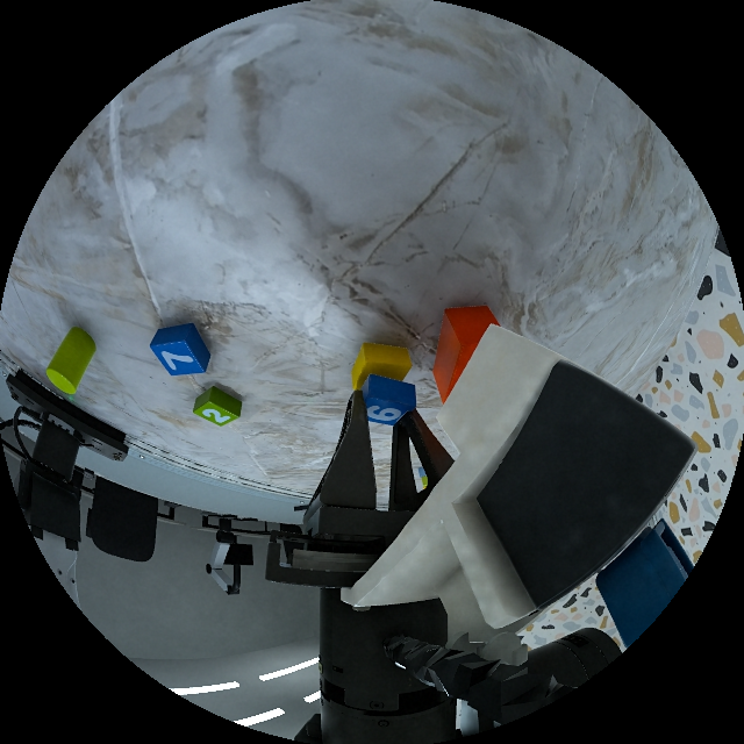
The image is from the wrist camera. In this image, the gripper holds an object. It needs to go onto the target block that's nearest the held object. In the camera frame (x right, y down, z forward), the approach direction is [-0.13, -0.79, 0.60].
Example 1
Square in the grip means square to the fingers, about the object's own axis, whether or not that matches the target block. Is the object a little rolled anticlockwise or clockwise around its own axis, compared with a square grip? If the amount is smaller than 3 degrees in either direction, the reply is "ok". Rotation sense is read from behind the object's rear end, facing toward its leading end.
ok
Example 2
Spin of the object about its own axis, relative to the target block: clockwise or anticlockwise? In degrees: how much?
Clockwise, 2.0 degrees
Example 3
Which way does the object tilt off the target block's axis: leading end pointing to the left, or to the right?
Right
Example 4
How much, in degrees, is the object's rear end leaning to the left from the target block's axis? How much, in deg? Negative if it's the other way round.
9.6
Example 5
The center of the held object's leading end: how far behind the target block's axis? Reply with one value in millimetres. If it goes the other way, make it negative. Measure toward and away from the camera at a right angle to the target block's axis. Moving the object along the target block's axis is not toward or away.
3.2
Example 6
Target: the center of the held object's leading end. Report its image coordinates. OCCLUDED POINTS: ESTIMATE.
[384, 390]
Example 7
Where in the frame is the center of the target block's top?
[381, 379]
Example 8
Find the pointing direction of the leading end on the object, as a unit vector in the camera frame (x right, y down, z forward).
[0.04, -0.80, 0.60]
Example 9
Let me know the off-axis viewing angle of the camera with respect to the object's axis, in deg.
57.1 degrees
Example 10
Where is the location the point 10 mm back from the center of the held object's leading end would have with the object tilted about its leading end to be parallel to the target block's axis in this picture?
[386, 405]
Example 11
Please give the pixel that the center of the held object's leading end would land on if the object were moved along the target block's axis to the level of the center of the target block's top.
[382, 382]
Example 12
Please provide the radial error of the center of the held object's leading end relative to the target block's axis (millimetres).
3.2 mm
